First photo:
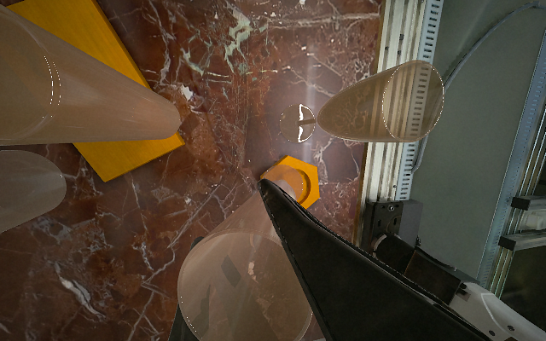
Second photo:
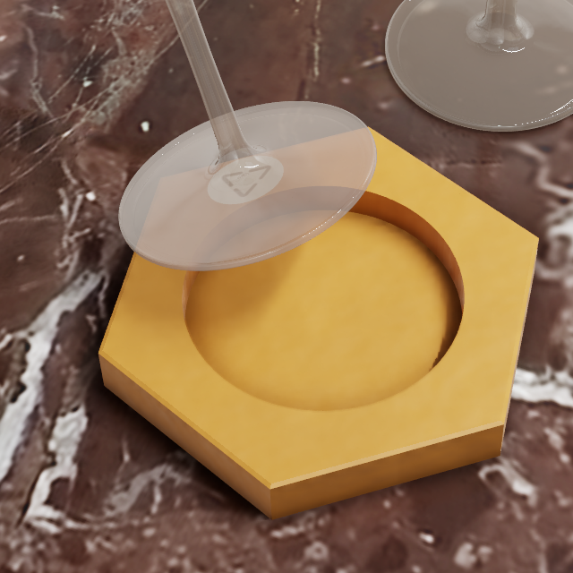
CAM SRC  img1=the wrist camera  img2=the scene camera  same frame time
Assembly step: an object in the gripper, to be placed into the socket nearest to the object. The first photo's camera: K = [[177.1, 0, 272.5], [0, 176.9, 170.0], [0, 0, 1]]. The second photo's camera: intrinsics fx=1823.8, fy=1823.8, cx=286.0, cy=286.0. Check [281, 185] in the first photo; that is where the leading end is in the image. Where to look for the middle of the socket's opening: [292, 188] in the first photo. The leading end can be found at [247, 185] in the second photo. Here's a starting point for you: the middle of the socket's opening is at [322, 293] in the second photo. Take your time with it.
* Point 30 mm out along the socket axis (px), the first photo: [298, 193]
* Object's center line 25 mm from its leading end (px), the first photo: [281, 187]
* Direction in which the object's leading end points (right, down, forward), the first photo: [0.10, -0.06, 0.99]
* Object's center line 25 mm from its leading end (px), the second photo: [218, 107]
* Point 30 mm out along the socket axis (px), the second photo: [321, 220]
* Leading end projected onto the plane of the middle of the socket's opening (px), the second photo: [250, 232]
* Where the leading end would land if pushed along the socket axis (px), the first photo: [278, 182]
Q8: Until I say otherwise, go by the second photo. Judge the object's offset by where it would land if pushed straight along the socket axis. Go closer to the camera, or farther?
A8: Closer.
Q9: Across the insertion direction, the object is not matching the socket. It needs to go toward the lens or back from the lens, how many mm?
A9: Toward the lens, 21.5 mm.
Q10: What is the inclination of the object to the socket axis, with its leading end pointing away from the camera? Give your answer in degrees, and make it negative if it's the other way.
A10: -15
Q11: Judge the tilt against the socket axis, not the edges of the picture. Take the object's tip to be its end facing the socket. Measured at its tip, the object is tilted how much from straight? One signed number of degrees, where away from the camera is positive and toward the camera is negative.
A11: -15°
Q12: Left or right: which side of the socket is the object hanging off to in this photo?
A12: left
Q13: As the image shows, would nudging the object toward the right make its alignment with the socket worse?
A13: No
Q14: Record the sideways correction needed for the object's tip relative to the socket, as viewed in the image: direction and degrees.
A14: Left, 14°
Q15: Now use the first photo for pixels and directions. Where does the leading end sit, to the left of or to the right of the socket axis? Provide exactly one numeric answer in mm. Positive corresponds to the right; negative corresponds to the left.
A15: -25.6
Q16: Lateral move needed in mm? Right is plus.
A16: 25.6 mm
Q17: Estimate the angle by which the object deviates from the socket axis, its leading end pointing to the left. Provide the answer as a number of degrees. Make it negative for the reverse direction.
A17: -19
